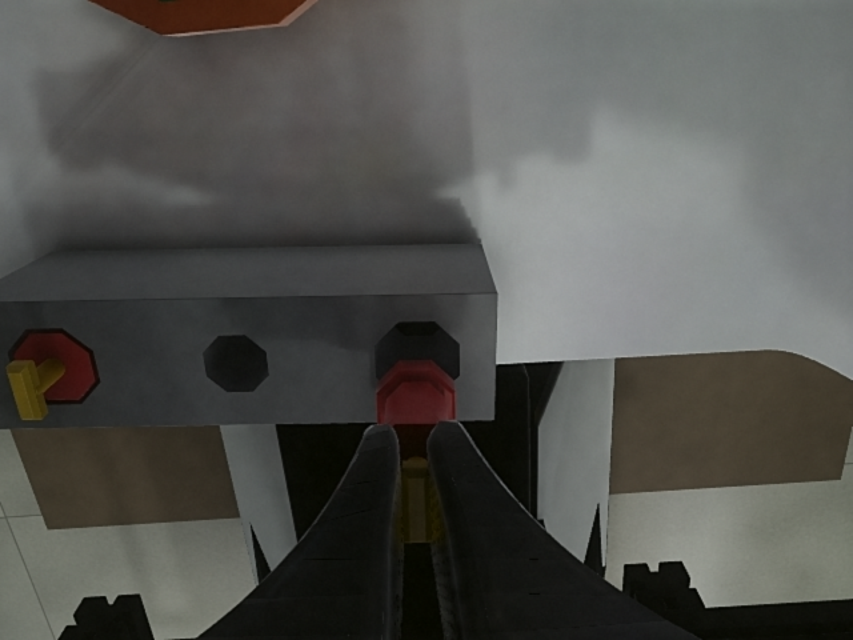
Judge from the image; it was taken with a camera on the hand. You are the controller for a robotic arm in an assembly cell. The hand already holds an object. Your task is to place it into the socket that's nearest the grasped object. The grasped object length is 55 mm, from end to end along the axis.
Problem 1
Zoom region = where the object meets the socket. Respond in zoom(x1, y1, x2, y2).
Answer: zoom(210, 230, 620, 640)
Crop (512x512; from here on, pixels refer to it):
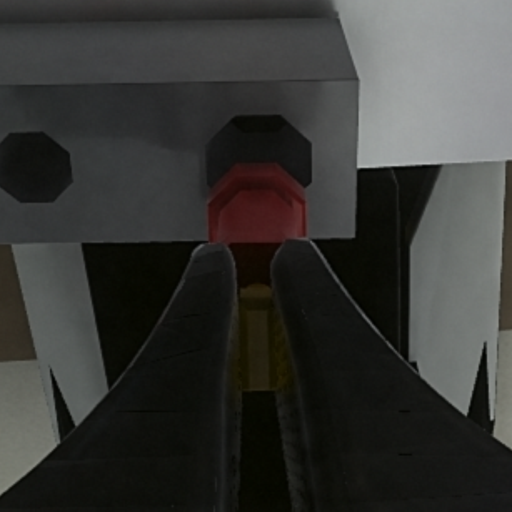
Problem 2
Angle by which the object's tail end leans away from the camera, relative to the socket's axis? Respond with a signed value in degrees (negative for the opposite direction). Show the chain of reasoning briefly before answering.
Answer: Leading end at (257, 205)
50 mm back along its center line: (258, 332)
If it were straight, that would be at (254, 374)
The difference has a component of 40.1 px nearer to the camera
At about 5.62 px/mm, that's 40.1 / 5.62 = 7.1 mm
Its tail end leans asin(7.1 / 50) = 8° that way, so its leading end points further from the camera
=> -8
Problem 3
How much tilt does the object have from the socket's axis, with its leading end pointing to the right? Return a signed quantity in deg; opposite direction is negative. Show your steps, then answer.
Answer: Leading end at (257, 205)
50 mm back along its center line: (258, 332)
If it were straight, that would be at (254, 374)
The difference has a component of 2.7 px to the right
At about 6.98 px/mm, that's 2.7 / 6.98 = 0.4 mm
Its tail end leans asin(0.4 / 50) = 0° that way
=> 0
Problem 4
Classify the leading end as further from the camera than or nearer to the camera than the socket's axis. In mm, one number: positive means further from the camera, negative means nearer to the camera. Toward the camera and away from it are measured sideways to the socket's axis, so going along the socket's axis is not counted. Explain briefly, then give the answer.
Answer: Leading end at (257, 205), socket at (258, 163)
Gap along the axis ≈ 3.4 mm
Pushed straight in, it lands at (257, 197)
Its miss has a component of 33.8 px further from the camera
Scale that way ≈ 4.34 px/mm
Offset = 33.8 / 4.34 = 7.8 mm
=> +7.8
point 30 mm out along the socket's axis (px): (257, 242)
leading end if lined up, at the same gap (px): (258, 171)
